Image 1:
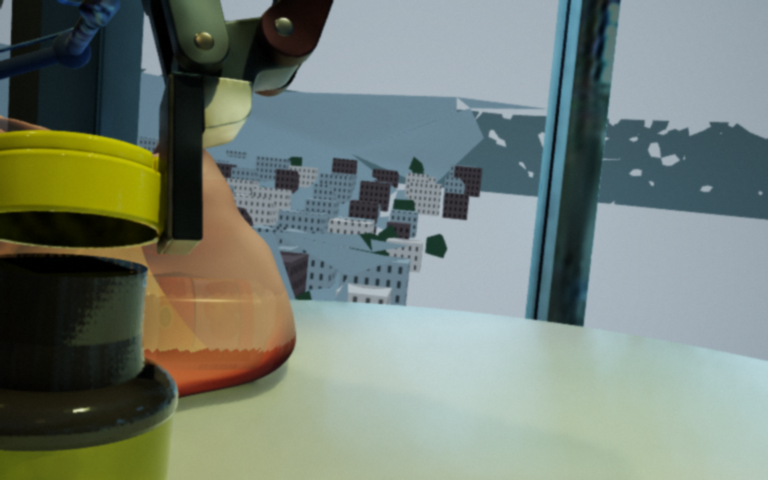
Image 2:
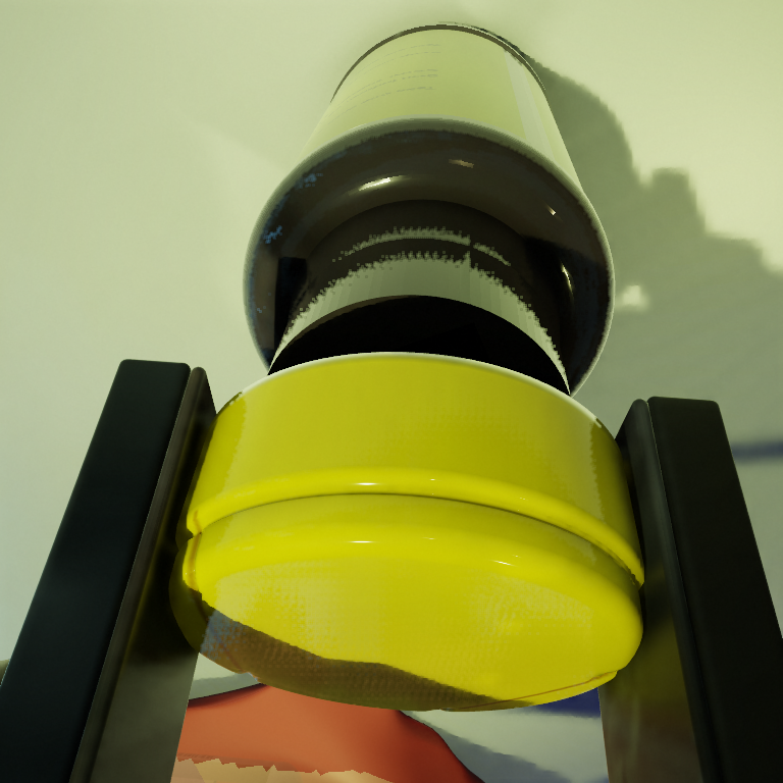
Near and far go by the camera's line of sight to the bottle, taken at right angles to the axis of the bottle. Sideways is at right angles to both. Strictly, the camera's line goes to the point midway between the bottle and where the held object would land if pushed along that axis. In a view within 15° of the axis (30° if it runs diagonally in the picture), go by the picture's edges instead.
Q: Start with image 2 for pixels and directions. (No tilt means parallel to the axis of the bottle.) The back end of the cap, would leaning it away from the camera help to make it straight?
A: No

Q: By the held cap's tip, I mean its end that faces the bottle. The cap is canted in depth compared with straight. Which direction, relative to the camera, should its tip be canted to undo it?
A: Away from the camera

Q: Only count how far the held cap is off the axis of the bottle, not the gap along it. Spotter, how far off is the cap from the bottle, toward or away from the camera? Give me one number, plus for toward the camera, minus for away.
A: -0.9 mm
